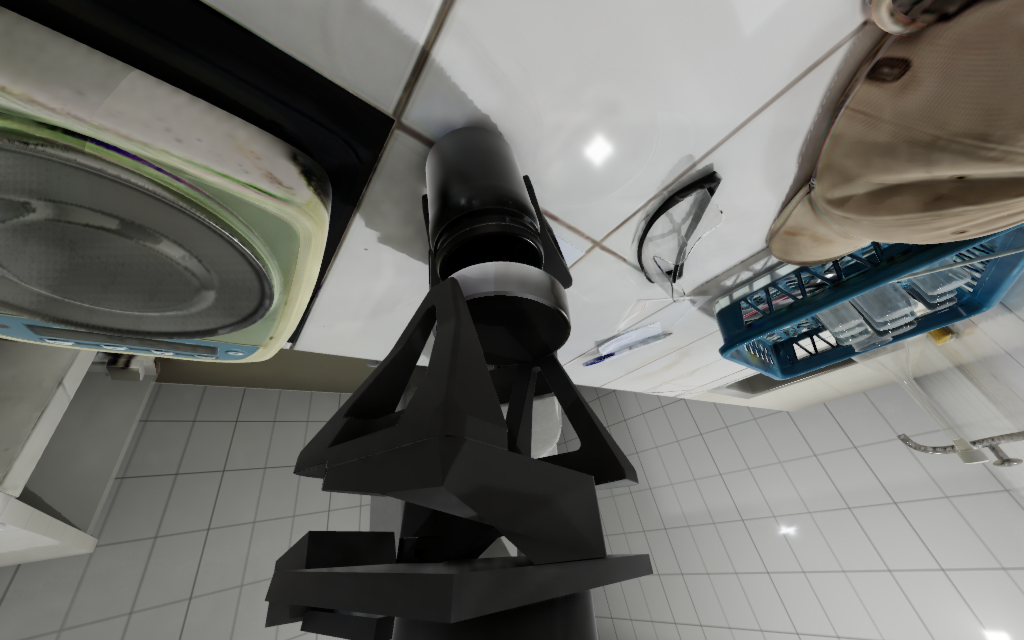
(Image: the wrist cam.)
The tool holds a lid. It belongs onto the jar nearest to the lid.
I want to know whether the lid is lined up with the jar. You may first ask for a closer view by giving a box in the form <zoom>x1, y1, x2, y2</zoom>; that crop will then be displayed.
<zoom>350, 160, 580, 390</zoom>
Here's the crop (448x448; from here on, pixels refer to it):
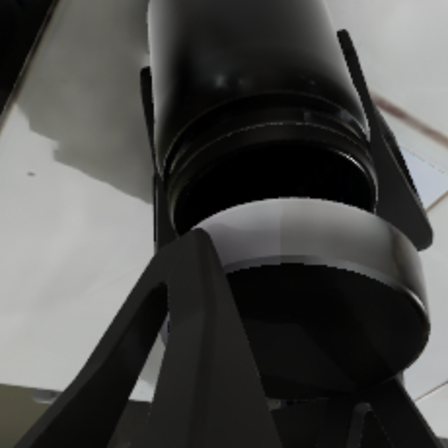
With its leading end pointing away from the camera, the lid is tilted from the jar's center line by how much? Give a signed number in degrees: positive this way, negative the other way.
5
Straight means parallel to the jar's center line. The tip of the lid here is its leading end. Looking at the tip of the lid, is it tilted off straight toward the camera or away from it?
Away
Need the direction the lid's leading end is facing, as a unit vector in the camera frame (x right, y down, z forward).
[-0.01, -0.82, 0.57]
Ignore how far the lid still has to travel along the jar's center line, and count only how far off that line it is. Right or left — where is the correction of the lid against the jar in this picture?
Left
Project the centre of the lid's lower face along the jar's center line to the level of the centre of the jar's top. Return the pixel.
(280, 210)
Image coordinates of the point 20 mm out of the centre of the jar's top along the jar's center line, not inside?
(289, 274)
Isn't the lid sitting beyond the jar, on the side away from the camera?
No
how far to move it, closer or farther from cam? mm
farther, 2.5 mm
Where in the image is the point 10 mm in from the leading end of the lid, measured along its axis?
(295, 319)
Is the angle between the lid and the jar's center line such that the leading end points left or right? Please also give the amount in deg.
10 degrees right
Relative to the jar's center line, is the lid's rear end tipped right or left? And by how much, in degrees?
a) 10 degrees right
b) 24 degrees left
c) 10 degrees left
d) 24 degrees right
c
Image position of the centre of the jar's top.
(277, 217)
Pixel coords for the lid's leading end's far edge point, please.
(307, 352)
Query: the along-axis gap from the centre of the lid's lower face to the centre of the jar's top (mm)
26.1
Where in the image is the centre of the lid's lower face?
(296, 287)
